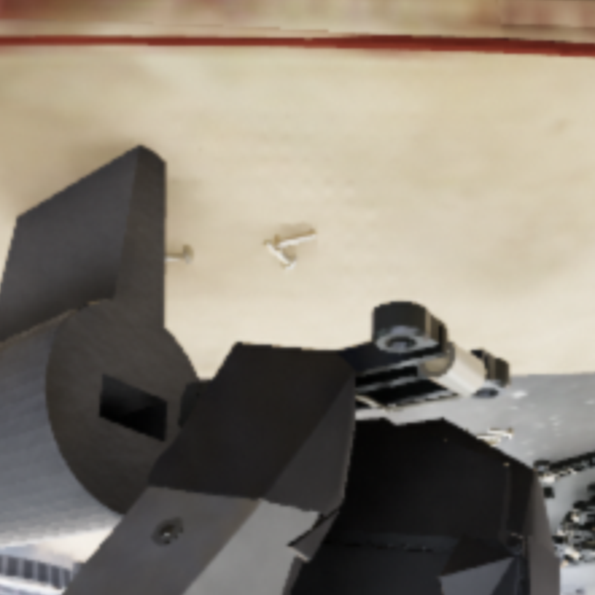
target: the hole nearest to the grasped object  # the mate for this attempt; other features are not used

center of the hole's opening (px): (134, 408)
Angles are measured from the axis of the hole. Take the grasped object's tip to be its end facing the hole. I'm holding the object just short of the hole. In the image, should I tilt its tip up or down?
Down
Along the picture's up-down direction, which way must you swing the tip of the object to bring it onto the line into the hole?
Downward
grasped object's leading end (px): (210, 417)
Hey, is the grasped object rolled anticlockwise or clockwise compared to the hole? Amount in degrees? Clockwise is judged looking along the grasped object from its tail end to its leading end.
anticlockwise, 1°
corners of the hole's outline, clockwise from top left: (102, 372), (167, 401), (165, 442), (98, 416)
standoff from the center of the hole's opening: 18.7 mm
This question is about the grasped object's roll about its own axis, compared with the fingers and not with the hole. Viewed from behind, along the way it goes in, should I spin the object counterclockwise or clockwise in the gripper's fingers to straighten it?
clockwise
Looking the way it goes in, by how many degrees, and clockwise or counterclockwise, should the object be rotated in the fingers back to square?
It should be rotated 7° clockwise back to square.
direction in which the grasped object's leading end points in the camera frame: [-0.77, 0.30, 0.57]
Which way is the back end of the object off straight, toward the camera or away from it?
Toward the camera, by 4°.
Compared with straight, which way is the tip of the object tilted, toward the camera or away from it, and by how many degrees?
Away from the camera, 4°
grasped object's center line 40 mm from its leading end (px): (418, 376)
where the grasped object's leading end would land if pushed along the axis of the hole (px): (133, 439)
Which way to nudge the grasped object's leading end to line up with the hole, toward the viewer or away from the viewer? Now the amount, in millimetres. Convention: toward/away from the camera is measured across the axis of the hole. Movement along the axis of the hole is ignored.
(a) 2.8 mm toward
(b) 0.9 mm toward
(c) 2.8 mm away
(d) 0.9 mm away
c
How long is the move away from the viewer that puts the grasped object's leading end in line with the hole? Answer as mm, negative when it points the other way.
+2.8
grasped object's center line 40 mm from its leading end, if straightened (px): (419, 350)
